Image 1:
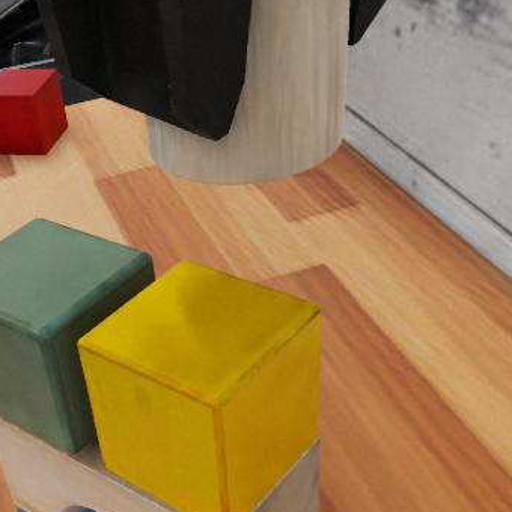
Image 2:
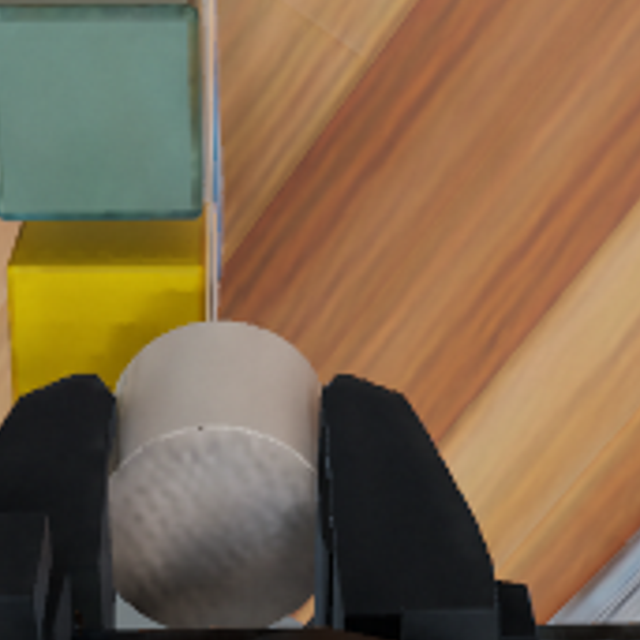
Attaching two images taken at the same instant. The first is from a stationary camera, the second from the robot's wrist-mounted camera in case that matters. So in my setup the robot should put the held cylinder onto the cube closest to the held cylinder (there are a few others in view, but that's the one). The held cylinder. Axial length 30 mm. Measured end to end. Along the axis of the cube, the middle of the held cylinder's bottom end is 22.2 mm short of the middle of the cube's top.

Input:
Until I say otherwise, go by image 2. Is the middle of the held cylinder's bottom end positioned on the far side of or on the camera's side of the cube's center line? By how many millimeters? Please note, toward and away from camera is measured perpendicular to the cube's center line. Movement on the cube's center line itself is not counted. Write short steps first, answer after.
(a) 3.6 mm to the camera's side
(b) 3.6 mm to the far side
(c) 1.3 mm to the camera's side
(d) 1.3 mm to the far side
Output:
Image 2: leading end at (220, 418), cube at (107, 357)
Image 1: leading end at (244, 139), cube at (198, 321)
Let g be the gap along the axis, d the offset away from image 2's camera, and s the offset to the right in image 2
s ≈ 16.2 mm
In image 2 it looks 5.2 mm out along the axis: 0.43 g + 0.9 d - 0.07 s = 5.2
In image 1 it looks 26.0 mm out along the axis: 0.8 g - 0.44 d + 0.41 s = 26.0
Solving: g = 22.2 mm, d = -3.6 mm
Answer: a
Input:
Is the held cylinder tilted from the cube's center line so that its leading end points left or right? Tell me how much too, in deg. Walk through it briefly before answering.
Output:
Leading end at (220, 418)
30 mm back along its center line: (216, 535)
If it were straight, that would be at (215, 535)
The difference has a component of 0.7 px right
At about 8.62 px/mm, that's 0.7 / 8.62 = 0.1 mm
Its tail end leans asin(0.1 / 30) = 0° that way
Answer: 0°
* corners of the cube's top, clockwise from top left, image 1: (72, 340), (183, 254), (325, 301), (217, 406)
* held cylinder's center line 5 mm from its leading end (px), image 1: (243, 106)
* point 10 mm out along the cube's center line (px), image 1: (192, 266)
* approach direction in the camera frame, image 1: [0.13, 0.73, 0.67]
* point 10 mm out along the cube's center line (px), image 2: (101, 388)
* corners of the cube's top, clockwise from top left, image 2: (2, 265), (205, 267), (206, 445), (12, 444)
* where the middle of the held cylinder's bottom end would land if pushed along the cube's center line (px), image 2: (222, 348)
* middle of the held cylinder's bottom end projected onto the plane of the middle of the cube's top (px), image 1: (250, 266)
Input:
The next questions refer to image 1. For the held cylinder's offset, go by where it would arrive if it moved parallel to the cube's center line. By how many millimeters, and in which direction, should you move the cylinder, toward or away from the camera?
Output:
14.0 mm toward the camera
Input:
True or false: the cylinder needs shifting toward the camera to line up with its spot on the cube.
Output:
True
